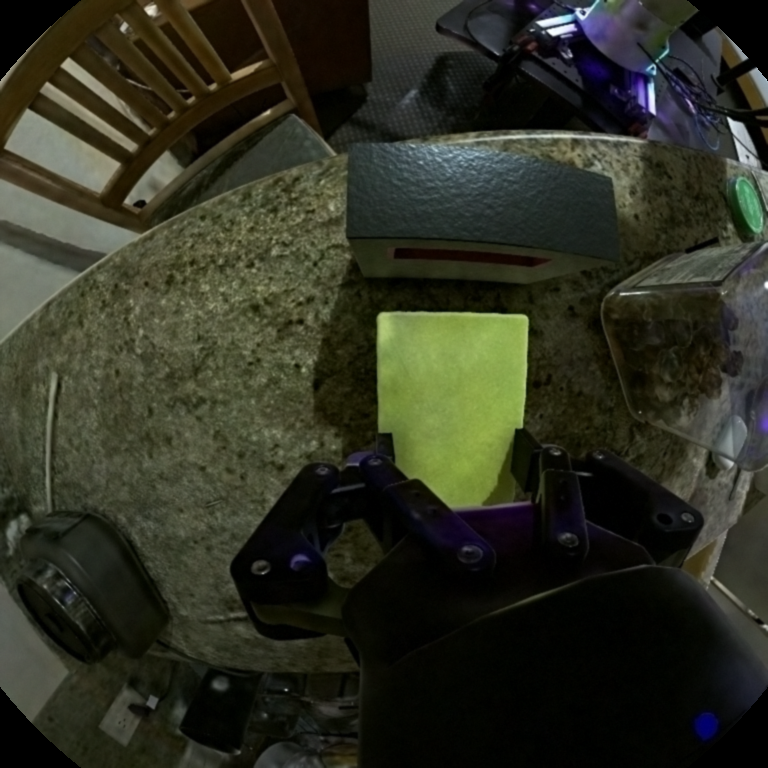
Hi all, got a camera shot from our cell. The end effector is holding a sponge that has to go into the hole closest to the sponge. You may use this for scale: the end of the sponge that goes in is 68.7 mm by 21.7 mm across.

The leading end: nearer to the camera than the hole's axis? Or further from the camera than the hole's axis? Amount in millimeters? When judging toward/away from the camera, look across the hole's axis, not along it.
Unclear from this view: somewhere between 3.0 mm nearer and 7.0 mm further. A closer look or another angle would help.
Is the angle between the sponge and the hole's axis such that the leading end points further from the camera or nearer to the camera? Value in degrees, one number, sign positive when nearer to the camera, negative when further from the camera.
0
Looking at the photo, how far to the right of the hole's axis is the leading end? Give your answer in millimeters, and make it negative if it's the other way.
-9.4
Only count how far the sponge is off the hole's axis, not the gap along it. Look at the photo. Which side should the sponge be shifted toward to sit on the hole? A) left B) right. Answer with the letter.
B
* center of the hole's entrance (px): (472, 256)
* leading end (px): (451, 312)
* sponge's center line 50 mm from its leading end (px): (450, 418)
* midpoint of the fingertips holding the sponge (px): (445, 434)
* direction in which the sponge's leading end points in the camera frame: [-0.01, -0.98, -0.18]
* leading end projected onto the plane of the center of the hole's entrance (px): (451, 257)
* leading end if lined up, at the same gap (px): (472, 312)
